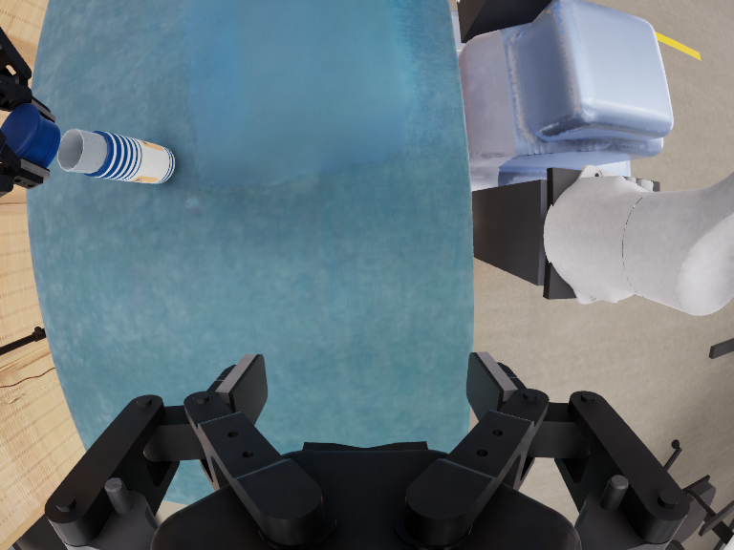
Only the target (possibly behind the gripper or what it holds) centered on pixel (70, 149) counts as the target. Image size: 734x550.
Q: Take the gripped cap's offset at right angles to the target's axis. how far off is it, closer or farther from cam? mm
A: closer, 3.4 mm
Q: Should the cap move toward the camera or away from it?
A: away
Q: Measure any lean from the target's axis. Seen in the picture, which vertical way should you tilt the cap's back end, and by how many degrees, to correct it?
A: Down, 15.5°
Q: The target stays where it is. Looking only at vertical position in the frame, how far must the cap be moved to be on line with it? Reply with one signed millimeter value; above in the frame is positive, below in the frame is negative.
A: +2.2 mm
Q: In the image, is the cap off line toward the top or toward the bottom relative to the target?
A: Toward the bottom
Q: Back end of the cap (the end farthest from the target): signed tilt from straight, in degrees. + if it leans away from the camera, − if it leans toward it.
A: -5.6°
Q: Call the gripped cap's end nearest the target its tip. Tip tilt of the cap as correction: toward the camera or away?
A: As correction, the tip should be tilted 5.6° toward the camera.
